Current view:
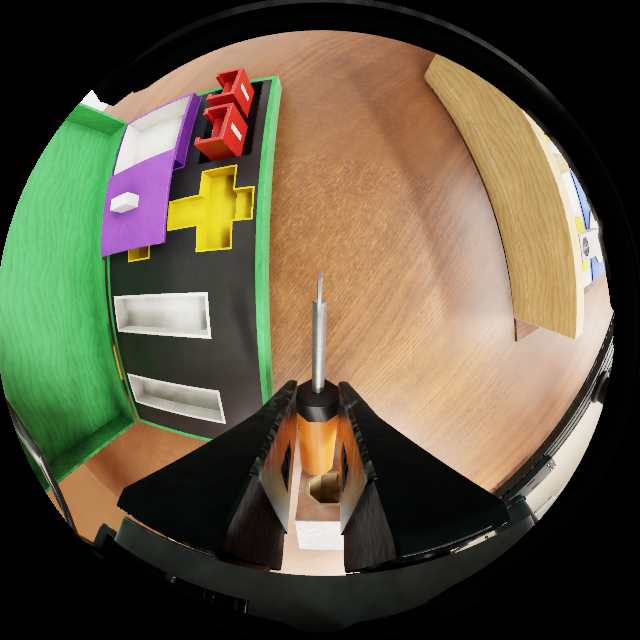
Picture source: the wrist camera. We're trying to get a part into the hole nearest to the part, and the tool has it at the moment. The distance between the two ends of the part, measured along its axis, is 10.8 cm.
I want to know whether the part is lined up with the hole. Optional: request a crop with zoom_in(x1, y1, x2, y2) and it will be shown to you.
zoom_in(220, 350, 420, 550)
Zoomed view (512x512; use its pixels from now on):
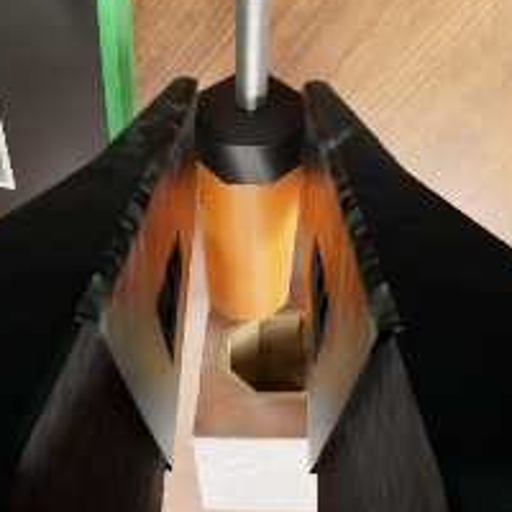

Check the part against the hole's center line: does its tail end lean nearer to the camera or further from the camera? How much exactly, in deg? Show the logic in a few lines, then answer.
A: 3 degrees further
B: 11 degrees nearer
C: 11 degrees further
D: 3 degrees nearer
If it were straight, the part would be seen about 41° from end-on
It's seen about 30° from end-on
Its tail end leans 41 - 30 = 11° nearer to the camera, so its leading end points further from the camera
Final answer: B

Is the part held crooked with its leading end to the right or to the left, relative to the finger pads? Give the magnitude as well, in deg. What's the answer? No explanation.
0 degrees

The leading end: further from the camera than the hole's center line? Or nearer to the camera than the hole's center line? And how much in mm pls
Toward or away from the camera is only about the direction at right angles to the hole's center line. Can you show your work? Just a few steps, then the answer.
Leading end at (247, 289), hole at (279, 352)
Gap along the axis ≈ 2.4 mm
Pushed straight in, it lands at (247, 296)
Its miss has a component of 55.1 px further from the camera
Scale that way ≈ 3.28 px/mm
Offset = 55.1 / 3.28 = 16.8 mm
Final answer: 16.8 mm further
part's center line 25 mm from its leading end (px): (248, 230)
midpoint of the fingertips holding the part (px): (251, 105)
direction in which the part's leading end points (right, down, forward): [-0.02, 0.92, 0.39]
